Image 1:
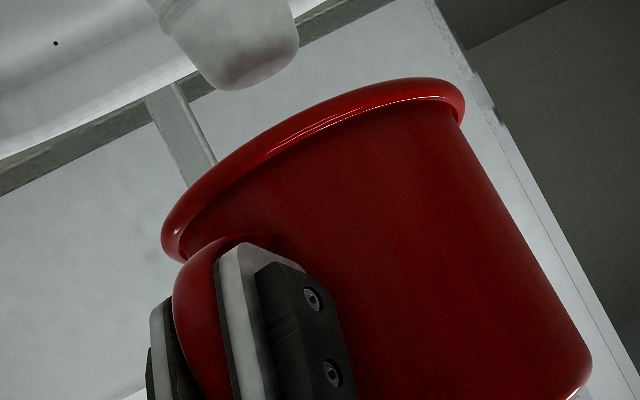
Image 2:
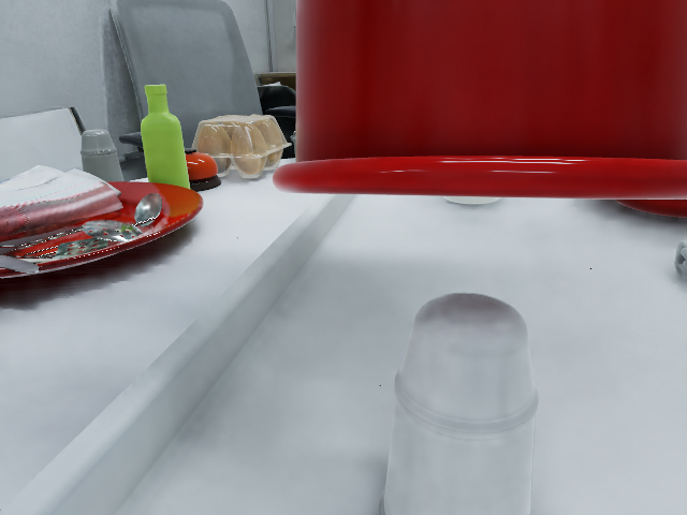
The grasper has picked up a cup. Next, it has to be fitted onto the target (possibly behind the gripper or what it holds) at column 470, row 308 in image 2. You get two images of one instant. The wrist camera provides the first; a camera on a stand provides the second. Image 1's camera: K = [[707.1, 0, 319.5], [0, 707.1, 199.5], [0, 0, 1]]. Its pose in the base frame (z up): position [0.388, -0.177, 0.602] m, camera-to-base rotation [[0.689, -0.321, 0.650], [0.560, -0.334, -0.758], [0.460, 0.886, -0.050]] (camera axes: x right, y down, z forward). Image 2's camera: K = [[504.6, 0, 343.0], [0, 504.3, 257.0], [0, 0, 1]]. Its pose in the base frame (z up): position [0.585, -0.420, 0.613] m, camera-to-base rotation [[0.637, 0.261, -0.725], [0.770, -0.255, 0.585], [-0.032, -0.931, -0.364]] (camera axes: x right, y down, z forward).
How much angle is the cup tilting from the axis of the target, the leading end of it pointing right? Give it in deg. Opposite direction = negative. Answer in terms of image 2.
1
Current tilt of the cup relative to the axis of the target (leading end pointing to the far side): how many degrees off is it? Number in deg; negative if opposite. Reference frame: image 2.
-13
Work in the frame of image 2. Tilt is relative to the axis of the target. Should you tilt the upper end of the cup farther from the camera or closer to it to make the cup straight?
closer
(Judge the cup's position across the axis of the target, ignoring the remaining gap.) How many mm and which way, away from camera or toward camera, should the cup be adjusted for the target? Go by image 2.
3.5 mm away from the camera.
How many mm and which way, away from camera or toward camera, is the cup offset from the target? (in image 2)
3.5 mm toward the camera.
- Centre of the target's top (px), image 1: (261, 73)
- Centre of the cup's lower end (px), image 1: (311, 172)
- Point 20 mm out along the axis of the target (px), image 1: (294, 137)
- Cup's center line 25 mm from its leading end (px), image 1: (352, 250)
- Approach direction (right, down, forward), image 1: [-0.46, -0.89, 0.05]
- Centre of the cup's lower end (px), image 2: (478, 193)
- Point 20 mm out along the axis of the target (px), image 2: (475, 233)
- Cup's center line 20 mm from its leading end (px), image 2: (482, 101)
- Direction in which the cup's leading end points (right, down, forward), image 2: [-0.01, 0.99, 0.15]
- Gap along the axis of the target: 30.7 mm
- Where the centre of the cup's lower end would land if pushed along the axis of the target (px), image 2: (470, 315)
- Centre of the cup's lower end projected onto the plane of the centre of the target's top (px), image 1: (262, 76)
